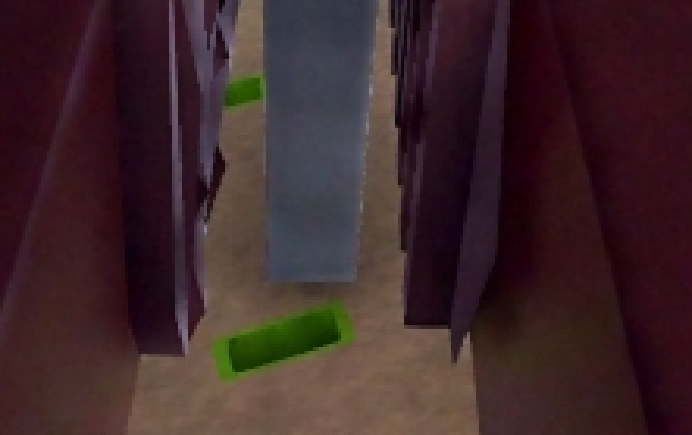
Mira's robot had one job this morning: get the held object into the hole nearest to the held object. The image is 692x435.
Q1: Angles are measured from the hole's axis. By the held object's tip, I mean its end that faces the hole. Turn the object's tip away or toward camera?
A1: toward

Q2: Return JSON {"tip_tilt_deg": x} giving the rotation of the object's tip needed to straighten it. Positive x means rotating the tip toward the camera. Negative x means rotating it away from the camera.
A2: {"tip_tilt_deg": 3}

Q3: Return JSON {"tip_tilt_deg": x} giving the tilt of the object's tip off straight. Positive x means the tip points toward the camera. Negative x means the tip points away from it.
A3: {"tip_tilt_deg": -3}

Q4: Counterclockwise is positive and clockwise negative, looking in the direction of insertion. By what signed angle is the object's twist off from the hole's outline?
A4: -15°

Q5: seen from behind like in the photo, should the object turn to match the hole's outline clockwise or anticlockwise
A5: anticlockwise

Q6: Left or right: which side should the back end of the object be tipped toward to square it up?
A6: Left

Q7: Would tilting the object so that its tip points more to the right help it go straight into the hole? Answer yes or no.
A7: yes

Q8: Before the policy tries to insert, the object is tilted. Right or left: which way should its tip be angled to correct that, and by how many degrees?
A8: Right, 8 degrees

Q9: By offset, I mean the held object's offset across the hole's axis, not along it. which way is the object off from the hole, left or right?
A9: right

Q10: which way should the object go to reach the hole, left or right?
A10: left

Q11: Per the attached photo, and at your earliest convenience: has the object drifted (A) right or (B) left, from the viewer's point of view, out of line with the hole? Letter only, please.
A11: A

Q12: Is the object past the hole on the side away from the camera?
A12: Yes

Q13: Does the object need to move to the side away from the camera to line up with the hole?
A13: No

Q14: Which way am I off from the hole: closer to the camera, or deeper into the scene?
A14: Deeper into the scene.
